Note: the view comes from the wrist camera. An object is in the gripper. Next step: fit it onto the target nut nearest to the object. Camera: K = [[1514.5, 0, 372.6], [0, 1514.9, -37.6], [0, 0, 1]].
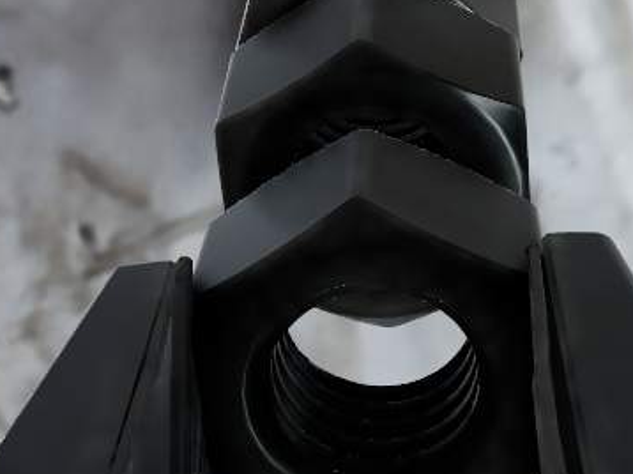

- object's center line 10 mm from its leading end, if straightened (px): (373, 402)
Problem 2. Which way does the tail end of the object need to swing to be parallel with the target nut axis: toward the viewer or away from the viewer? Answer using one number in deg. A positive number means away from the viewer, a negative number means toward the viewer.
10
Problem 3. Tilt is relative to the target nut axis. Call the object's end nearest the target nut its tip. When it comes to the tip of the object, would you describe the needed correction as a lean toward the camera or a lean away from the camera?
Toward
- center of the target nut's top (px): (375, 200)
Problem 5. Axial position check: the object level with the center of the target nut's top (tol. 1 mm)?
no
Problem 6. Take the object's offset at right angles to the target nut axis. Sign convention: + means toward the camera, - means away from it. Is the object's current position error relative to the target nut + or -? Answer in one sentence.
The error is -.
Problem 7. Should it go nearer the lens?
Yes
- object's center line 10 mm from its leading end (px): (374, 377)
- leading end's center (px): (378, 293)
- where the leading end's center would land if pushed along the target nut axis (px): (381, 234)
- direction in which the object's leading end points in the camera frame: [0.03, -0.29, 0.96]
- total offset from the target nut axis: 2.8 mm
